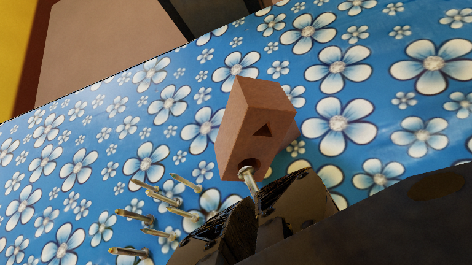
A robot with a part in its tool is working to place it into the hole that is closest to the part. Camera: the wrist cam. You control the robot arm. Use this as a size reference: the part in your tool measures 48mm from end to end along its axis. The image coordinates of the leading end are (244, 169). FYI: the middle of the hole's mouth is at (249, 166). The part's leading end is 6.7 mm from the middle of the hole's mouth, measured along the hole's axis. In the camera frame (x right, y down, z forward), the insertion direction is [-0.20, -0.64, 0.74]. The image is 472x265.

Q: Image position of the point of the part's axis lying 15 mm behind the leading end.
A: (253, 189)

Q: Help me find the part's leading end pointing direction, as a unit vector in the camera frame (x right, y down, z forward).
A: [-0.34, -0.68, 0.65]

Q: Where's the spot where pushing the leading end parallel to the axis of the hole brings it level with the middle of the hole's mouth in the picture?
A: (242, 162)

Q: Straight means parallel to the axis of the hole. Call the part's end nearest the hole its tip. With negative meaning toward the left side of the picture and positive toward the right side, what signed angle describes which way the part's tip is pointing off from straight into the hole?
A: -7.1°

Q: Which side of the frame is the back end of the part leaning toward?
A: Right

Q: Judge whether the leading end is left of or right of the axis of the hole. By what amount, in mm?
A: Left, 3.3 mm

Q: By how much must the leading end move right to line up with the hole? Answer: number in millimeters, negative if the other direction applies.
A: +3.3

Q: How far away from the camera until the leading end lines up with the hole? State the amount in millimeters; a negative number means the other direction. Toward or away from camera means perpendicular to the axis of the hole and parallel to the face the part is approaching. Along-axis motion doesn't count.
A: +6.1

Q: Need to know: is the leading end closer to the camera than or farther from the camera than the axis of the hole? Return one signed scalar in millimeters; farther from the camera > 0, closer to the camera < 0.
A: -6.1

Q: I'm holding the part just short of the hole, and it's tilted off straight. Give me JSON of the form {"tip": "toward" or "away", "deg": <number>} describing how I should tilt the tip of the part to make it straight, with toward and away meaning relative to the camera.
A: {"tip": "away", "deg": 7.0}

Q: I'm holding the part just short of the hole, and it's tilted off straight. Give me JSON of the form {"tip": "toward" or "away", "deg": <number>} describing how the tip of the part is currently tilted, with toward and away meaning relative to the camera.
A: {"tip": "toward", "deg": 7.0}
